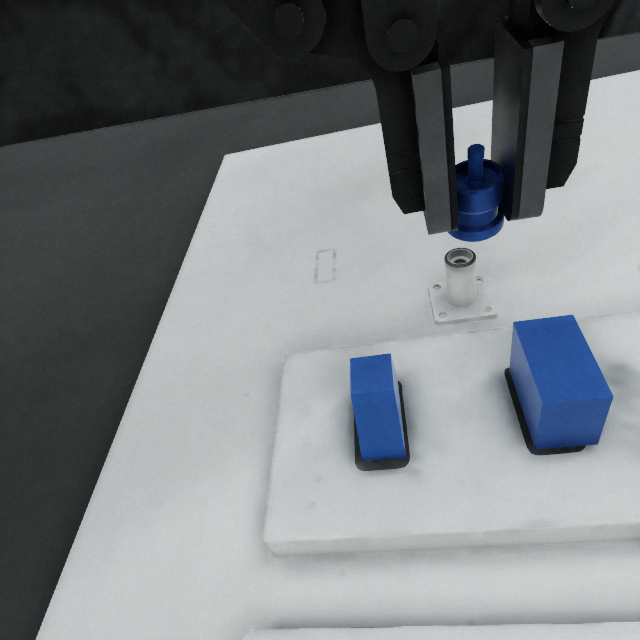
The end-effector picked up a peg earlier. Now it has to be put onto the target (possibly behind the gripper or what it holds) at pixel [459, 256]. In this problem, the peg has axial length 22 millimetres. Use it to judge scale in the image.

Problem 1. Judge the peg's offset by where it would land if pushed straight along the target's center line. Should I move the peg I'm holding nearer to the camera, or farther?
I should move it farther.
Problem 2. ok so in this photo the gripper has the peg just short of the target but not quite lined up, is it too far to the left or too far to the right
too far to the right
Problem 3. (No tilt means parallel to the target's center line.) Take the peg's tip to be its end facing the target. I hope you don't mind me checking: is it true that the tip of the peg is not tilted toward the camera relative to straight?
Yes
